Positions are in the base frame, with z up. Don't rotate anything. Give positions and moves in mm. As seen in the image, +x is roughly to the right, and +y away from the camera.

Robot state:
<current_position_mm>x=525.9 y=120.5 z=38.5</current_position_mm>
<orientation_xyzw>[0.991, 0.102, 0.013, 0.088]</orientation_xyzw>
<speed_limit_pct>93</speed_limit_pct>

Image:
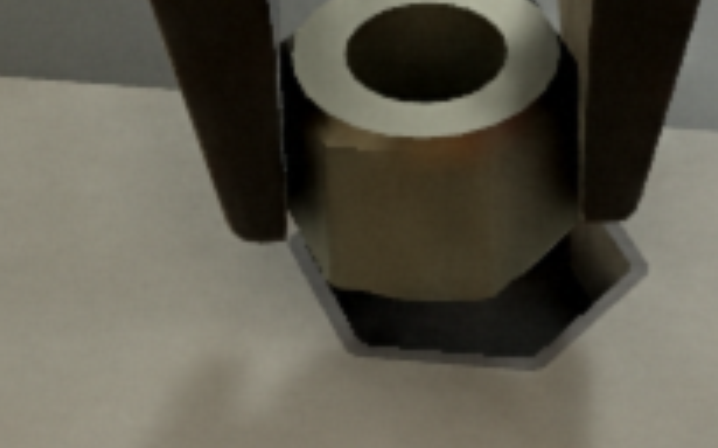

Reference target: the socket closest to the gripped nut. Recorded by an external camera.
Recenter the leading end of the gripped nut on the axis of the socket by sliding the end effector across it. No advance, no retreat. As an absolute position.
x=528.0 y=122.0 z=38.5

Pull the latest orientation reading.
[0.991, 0.102, 0.013, 0.088]

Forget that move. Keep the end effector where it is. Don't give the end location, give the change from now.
x=0.0 y=0.0 z=0.0
